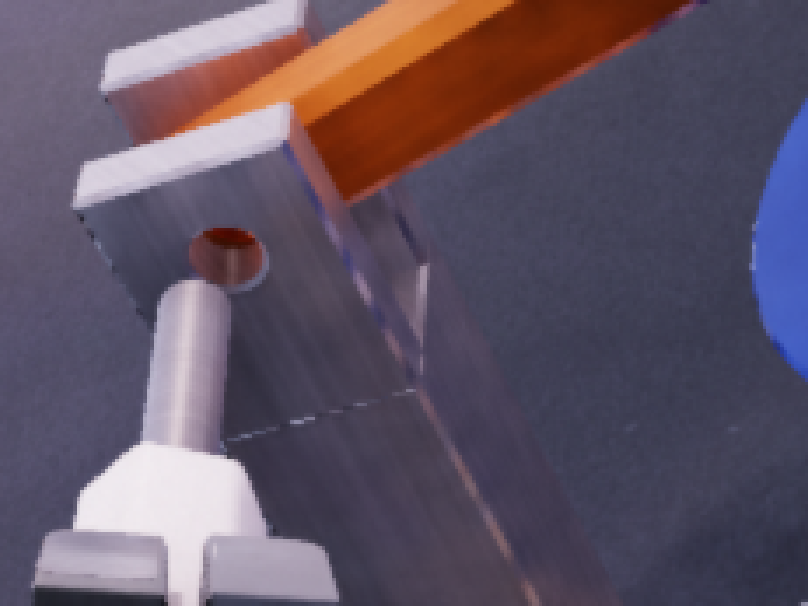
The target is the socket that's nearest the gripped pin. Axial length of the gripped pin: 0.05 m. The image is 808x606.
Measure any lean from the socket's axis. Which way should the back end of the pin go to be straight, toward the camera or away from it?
Away from the camera, by 8.3°.
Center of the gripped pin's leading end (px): (195, 304)
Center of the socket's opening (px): (226, 258)
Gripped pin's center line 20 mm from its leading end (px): (180, 447)
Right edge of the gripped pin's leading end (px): (231, 309)
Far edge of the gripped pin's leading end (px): (191, 333)
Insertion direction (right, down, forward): [0.05, -0.61, 0.79]
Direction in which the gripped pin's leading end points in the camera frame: [-0.01, -0.50, 0.87]
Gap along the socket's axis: 6.4 mm
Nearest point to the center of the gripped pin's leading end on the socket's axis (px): (217, 308)
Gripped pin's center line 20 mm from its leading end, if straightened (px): (165, 474)
